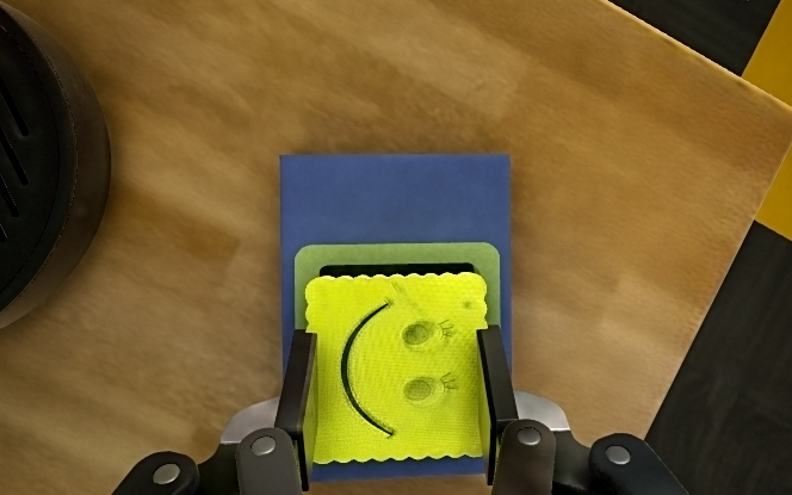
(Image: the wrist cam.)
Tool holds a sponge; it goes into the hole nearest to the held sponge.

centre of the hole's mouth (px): [399, 346]
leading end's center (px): [398, 355]
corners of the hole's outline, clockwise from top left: [315, 265], [480, 262], [481, 424], [317, 431]
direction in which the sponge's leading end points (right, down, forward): [-0.06, 0.07, 1.00]

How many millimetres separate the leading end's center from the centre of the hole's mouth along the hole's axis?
Unclear when looking along the axis: probably 0 to 8 mm. A look from the side would settle it.
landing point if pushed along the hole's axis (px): [398, 353]

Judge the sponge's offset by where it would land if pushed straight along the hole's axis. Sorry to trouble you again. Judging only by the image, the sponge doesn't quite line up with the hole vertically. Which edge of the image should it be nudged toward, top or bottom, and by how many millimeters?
Top, 2.2 mm

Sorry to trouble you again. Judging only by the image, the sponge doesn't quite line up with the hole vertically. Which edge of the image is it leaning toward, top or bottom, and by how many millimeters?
Bottom, 2.2 mm

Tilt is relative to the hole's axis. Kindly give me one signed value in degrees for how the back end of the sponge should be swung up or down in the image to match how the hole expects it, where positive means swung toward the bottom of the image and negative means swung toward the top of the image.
+5°

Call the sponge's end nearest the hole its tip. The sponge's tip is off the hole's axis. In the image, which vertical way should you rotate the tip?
Up
